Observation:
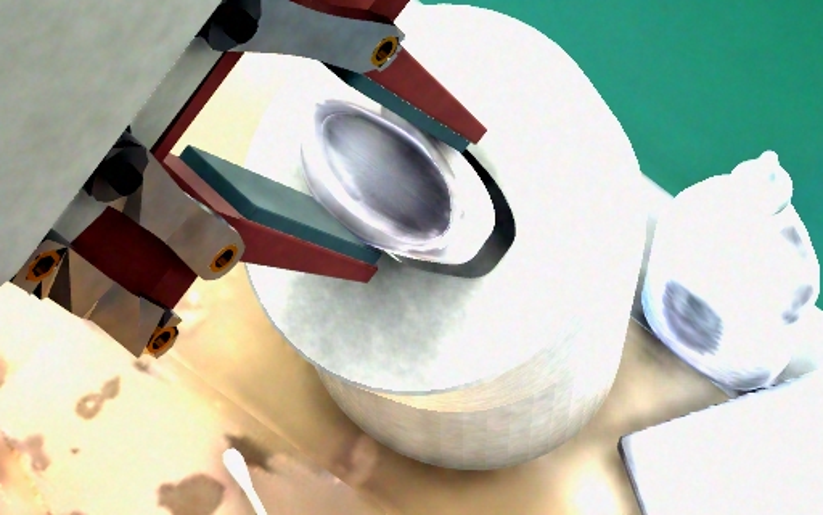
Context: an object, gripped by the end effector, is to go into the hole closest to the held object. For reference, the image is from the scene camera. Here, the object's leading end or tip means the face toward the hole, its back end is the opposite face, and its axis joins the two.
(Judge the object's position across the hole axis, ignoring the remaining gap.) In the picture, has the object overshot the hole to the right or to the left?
It has overshot to the left.
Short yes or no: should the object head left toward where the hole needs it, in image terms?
No
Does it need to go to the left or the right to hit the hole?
right
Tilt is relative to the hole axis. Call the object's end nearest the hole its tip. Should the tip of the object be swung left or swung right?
It should be swung left.
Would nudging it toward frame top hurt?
Yes
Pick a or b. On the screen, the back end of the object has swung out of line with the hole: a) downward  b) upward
a
